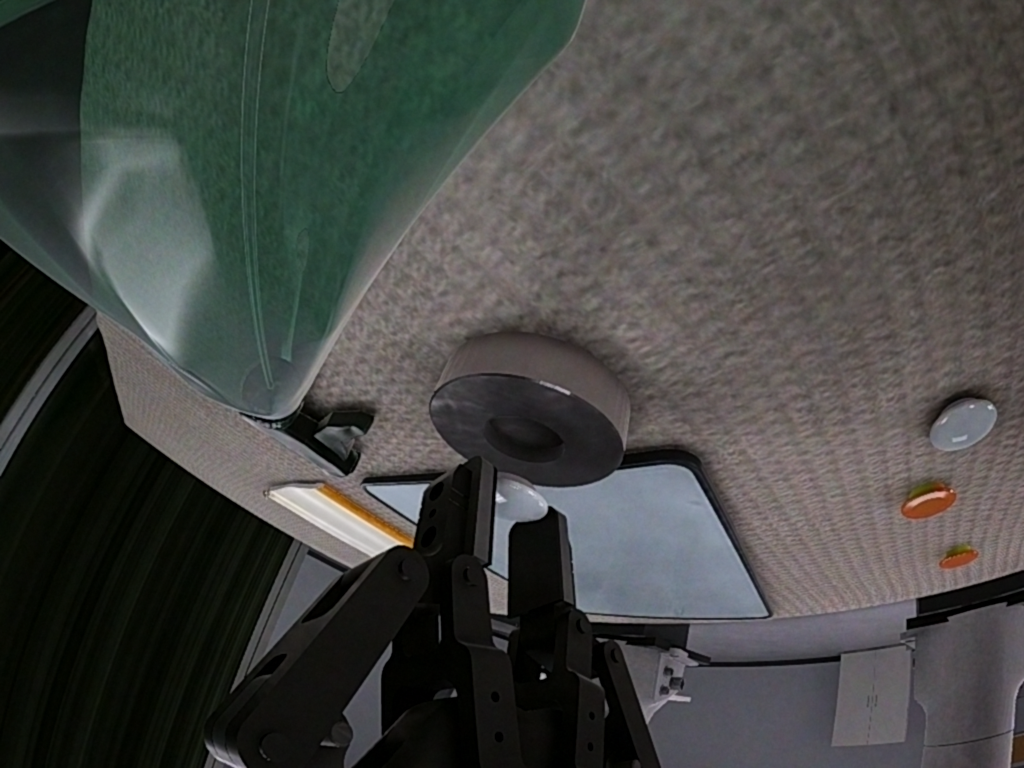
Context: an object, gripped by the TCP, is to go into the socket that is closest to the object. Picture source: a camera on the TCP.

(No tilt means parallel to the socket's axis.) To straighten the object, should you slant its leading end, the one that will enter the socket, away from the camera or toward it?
toward
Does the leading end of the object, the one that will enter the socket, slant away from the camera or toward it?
away
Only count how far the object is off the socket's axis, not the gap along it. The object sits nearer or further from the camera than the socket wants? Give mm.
Further, 3.2 mm.
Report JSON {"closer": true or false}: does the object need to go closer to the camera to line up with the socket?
{"closer": true}
